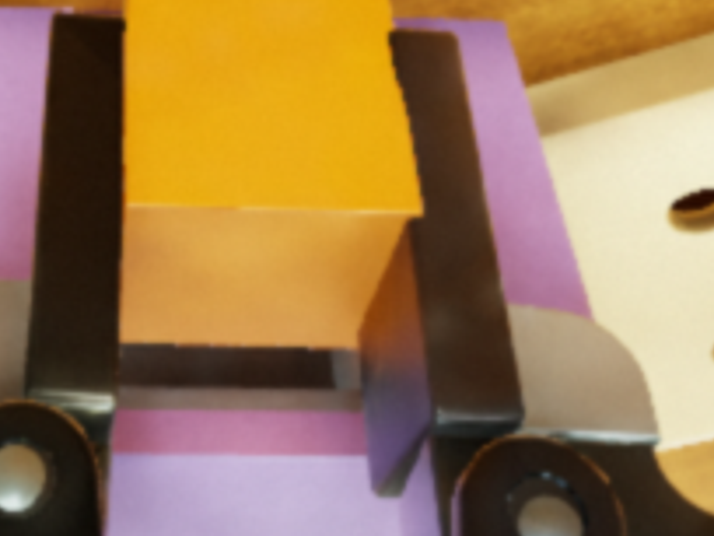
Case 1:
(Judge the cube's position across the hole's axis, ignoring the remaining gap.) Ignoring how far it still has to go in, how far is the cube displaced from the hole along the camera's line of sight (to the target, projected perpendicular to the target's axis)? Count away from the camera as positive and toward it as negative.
-4.1 mm
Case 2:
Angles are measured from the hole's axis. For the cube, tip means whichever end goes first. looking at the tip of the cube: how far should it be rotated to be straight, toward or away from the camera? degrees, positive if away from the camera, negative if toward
-5°
